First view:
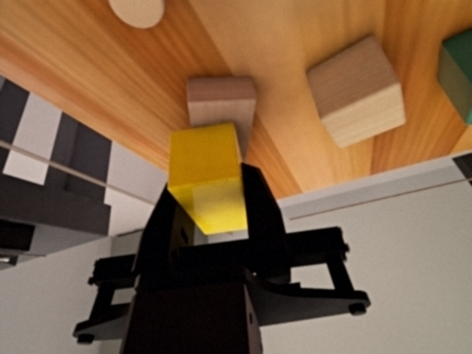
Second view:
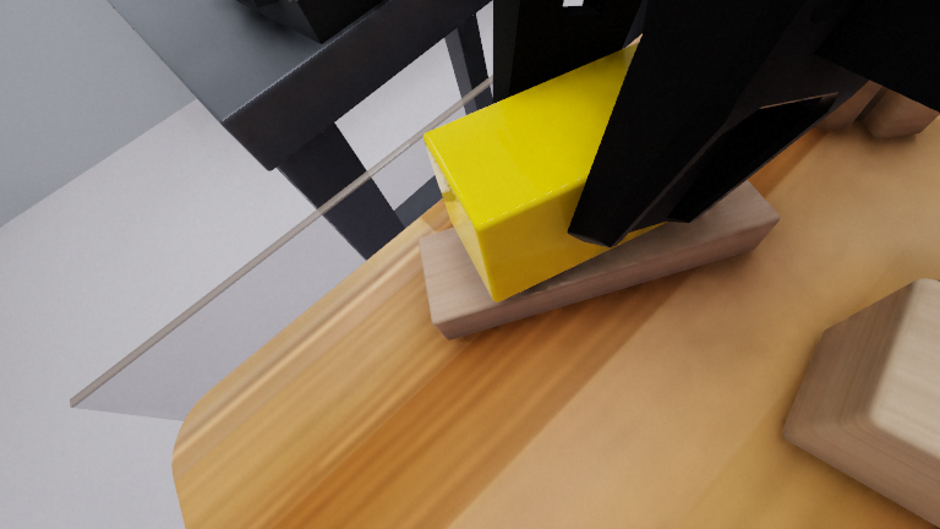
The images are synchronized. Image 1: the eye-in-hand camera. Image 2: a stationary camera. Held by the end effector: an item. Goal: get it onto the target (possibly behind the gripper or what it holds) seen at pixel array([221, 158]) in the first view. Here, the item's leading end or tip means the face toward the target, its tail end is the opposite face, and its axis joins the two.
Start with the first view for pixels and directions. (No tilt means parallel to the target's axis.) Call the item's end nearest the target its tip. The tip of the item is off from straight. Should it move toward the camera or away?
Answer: toward
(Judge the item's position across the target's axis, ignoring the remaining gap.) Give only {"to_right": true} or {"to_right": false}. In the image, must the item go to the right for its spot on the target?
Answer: {"to_right": true}
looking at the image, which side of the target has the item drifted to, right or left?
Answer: left
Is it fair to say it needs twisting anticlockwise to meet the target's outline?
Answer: No
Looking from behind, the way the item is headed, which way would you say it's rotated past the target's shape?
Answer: Counterclockwise.
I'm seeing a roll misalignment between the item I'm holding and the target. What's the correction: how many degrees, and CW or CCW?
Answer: 11.2° CW
